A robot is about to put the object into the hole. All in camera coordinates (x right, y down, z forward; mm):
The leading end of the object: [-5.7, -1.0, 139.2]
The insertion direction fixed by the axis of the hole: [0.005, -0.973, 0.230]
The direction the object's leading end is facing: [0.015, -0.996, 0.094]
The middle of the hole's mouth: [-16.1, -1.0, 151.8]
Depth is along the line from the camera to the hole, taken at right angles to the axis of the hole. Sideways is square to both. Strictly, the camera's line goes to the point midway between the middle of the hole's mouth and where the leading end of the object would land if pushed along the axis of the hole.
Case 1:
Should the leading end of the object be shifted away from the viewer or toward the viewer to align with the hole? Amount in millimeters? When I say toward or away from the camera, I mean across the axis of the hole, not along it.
away, 13 mm
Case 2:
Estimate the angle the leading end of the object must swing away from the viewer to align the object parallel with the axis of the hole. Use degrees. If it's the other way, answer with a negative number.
8.0
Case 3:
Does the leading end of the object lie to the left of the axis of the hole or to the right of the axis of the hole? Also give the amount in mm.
right, 9 mm
